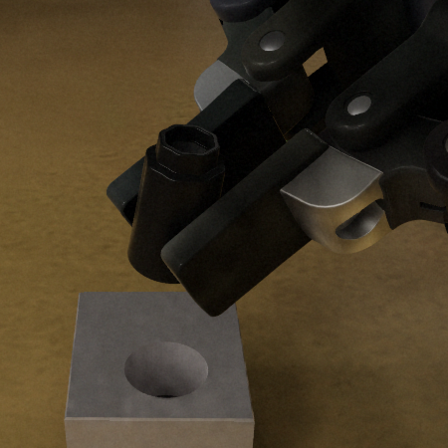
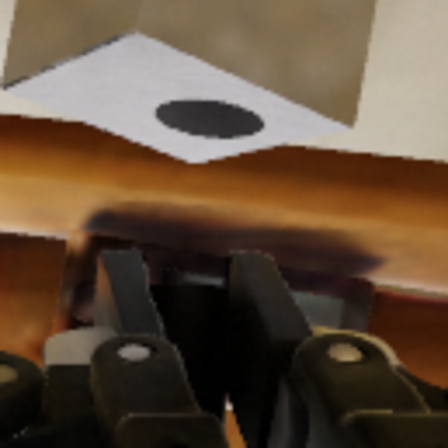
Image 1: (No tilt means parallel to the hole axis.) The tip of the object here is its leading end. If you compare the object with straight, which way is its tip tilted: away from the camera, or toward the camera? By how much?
Away from the camera, 6 degrees

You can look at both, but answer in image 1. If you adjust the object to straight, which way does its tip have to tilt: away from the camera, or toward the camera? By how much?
Toward the camera, 6 degrees

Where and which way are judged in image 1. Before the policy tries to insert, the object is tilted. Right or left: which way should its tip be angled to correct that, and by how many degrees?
Right, 8 degrees
